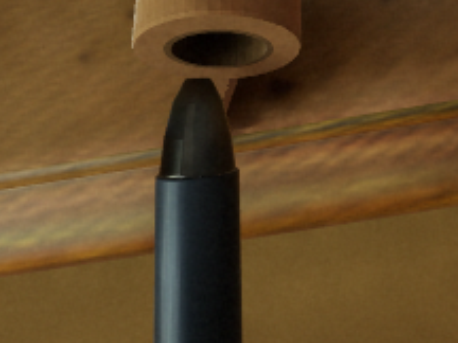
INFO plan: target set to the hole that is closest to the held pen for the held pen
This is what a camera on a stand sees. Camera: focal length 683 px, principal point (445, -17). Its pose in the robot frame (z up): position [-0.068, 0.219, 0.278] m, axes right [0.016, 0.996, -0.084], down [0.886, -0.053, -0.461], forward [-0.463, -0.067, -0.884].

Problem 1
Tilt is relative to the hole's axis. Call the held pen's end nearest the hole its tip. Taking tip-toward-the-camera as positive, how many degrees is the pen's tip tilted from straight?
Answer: 15 degrees
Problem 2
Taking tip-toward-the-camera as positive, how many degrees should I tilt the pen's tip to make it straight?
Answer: -15 degrees
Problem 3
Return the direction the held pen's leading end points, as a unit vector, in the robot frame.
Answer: [-0.97, -0.05, 0.26]
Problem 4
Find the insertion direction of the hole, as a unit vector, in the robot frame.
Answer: [-0.99, -0.11, 0.00]
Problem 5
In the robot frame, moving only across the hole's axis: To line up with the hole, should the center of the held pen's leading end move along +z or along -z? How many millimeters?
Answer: 1.9 mm +z
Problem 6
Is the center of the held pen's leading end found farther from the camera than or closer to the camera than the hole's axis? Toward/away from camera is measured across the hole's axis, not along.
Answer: Farther
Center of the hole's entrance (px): (219, 50)
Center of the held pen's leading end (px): (197, 76)
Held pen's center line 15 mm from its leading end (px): (198, 194)
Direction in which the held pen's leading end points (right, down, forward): [-0.08, -0.97, 0.22]
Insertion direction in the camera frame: [-0.13, -0.87, 0.47]
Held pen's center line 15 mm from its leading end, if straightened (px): (192, 192)
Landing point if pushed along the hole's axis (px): (198, 59)
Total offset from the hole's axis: 4.0 mm
